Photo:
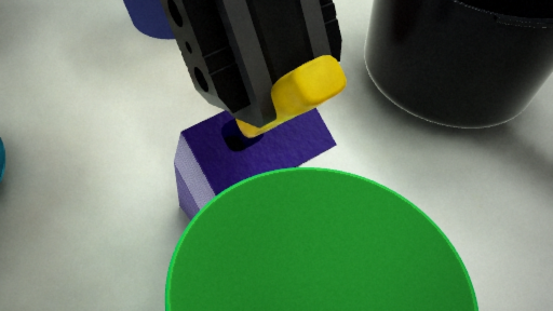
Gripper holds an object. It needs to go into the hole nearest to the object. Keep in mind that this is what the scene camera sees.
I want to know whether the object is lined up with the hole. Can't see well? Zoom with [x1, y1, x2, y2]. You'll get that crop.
[170, 40, 330, 200]
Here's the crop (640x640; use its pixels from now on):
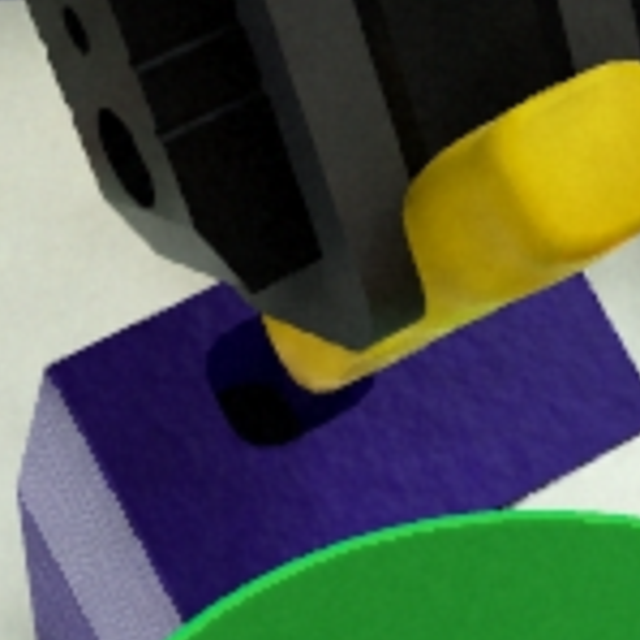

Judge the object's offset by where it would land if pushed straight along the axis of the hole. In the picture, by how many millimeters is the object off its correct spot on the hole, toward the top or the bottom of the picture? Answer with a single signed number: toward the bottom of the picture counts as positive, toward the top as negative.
-0.7 mm

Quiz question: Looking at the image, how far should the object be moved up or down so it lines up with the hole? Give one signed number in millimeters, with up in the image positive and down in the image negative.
-0.7 mm

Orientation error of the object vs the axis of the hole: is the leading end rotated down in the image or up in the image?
Up

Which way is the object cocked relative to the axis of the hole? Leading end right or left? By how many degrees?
Left, 4.3°

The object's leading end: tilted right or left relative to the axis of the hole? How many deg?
Left, 4.3°

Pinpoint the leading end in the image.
x=338, y=320

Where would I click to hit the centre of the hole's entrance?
x=290, y=369

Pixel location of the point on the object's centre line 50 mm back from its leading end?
x=596, y=151

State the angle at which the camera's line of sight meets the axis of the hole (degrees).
17.3°

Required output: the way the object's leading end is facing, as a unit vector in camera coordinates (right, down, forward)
[-0.32, 0.11, 0.94]

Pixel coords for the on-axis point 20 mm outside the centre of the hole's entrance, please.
x=338, y=304

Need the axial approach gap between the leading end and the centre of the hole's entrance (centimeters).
1.33 cm

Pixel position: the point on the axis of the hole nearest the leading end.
x=321, y=328

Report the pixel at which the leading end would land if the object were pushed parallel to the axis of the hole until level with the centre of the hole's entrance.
x=306, y=362
